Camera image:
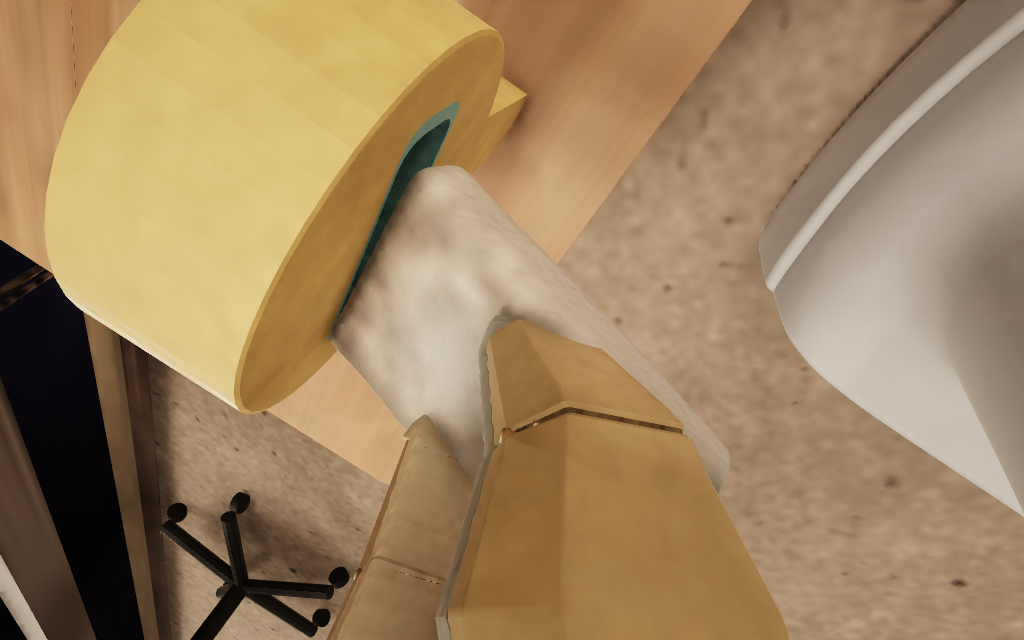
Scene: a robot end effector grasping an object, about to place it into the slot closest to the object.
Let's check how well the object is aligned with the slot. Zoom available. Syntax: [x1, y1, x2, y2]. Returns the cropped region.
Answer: [220, 90, 600, 470]
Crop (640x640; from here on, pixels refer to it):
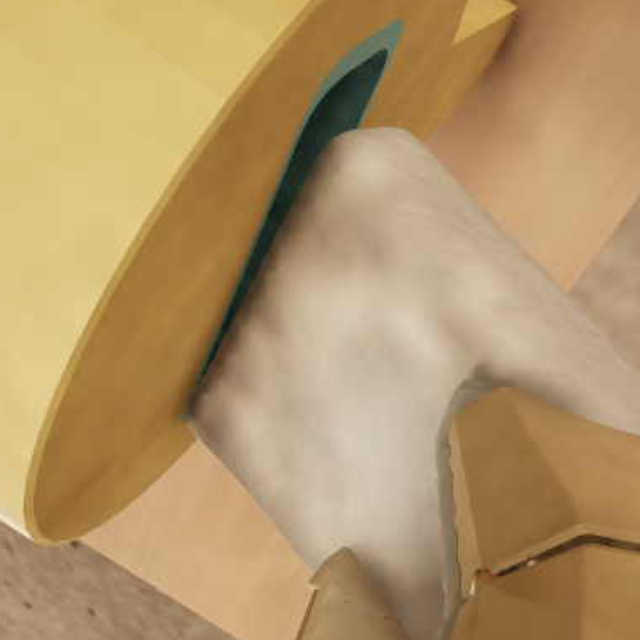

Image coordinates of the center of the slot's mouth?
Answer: (281, 243)

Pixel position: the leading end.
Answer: (277, 275)

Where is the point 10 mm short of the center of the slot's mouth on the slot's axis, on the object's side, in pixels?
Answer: (328, 274)

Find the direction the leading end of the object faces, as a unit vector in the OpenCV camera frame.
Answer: [-0.67, -0.71, 0.21]

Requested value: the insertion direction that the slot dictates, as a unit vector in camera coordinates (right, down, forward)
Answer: [-0.83, -0.56, -0.06]

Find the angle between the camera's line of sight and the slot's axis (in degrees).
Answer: 78

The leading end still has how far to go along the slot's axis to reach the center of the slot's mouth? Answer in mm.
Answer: 2.8 mm

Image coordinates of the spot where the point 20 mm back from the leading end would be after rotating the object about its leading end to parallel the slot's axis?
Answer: (371, 338)

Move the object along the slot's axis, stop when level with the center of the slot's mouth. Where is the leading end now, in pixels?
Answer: (264, 266)

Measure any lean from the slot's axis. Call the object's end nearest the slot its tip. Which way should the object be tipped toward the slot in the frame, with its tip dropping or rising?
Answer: dropping

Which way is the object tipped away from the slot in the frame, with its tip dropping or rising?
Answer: rising

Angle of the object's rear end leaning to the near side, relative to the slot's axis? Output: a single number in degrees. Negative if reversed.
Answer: 15

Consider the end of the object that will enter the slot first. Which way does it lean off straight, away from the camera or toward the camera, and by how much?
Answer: Away from the camera, 15°

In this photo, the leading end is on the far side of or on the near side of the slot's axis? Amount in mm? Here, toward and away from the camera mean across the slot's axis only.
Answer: 0.9 mm to the near side

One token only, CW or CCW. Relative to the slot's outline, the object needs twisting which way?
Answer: CCW

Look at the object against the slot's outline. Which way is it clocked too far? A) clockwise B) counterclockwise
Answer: A

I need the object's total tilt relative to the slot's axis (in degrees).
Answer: 20
